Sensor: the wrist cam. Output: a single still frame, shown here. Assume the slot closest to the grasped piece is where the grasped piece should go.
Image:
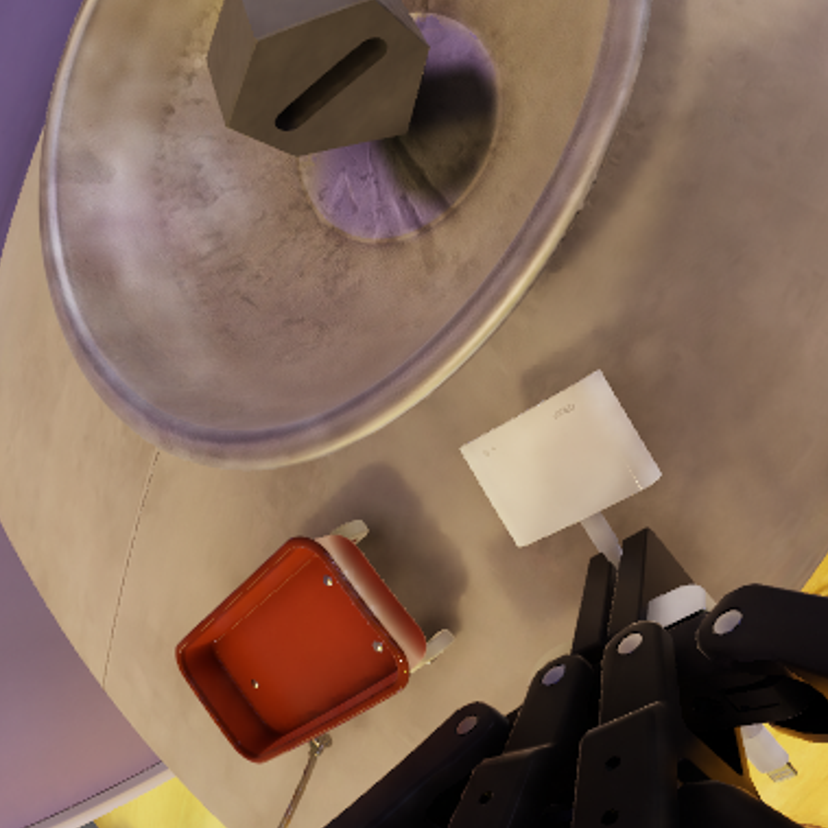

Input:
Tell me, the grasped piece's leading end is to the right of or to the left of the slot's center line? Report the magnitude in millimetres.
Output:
Right, 6 mm
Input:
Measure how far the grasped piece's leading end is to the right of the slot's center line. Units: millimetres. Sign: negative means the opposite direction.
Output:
6
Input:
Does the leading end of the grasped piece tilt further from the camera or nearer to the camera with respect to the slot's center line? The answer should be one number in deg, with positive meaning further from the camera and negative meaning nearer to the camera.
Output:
-5
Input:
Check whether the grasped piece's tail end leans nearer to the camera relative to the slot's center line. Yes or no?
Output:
No
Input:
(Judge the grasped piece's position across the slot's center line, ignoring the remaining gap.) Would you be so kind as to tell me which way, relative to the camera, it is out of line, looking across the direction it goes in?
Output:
Away from the camera
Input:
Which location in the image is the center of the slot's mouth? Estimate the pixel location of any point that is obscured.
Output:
(329, 85)
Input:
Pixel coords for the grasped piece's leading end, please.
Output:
(526, 410)
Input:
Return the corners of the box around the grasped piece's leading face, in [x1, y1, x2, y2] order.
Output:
[460, 369, 598, 447]
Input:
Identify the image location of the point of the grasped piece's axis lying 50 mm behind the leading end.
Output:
(640, 596)
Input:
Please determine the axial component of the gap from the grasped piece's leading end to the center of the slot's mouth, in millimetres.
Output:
97 mm
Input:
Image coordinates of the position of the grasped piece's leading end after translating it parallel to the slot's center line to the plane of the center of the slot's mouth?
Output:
(354, 85)
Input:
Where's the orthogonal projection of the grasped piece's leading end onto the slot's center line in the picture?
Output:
(501, 422)
